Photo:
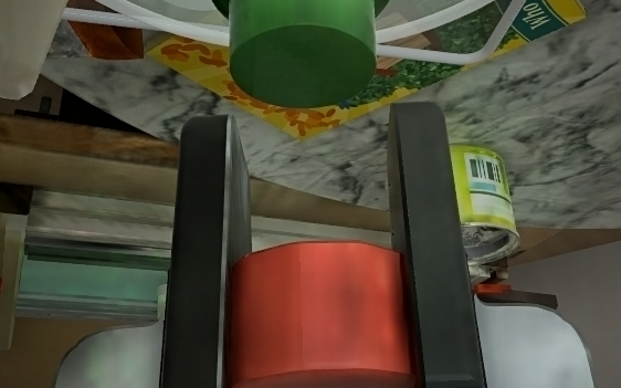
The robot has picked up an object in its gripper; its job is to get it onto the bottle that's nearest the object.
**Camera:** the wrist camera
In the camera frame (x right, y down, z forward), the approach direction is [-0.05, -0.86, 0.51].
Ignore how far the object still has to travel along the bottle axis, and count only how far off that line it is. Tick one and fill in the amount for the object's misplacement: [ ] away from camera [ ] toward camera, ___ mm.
Away from camera, 7.3 mm

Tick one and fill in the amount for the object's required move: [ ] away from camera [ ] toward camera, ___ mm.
Toward camera, 7.3 mm

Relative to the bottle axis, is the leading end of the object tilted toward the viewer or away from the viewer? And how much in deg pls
0 deg

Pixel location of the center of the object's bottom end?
(320, 272)

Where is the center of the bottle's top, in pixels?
(303, 70)

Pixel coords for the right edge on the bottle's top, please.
(377, 68)

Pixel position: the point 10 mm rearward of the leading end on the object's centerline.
(323, 352)

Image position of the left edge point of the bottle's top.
(228, 73)

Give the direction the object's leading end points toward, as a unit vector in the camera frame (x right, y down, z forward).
[-0.04, -0.86, 0.51]

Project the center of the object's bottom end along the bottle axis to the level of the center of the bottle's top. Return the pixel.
(314, 99)
